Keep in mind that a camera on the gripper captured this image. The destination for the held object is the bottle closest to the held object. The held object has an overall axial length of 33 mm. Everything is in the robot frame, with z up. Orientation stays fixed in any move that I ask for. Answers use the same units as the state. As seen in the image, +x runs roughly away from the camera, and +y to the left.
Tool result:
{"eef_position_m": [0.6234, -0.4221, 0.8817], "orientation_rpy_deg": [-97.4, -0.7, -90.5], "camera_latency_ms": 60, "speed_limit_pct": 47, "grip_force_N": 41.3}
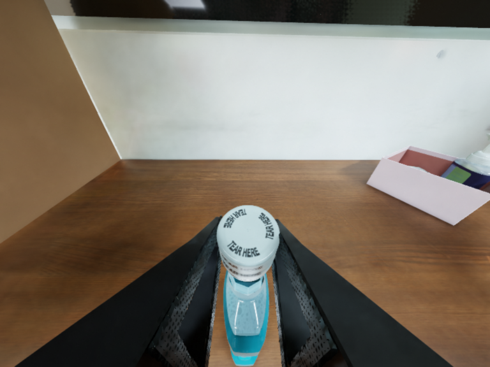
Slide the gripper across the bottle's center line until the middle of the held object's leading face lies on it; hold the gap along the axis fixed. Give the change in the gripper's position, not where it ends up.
[-0.0003, -0.0001, 0.0000]

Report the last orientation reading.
[-97.4, -0.7, -90.5]

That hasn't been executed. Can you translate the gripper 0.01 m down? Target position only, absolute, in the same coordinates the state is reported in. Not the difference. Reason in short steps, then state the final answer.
Now at [0.6234, -0.4221, 0.8817]
Move by [0.0000, 0.0000, -0.0100]
x: 0.6234 + 0.0000 = 0.6234
y: -0.4221 + 0.0000 = -0.4221
z: 0.8817 - 0.0100 = 0.8717
Final answer: [0.6234, -0.4221, 0.8717]
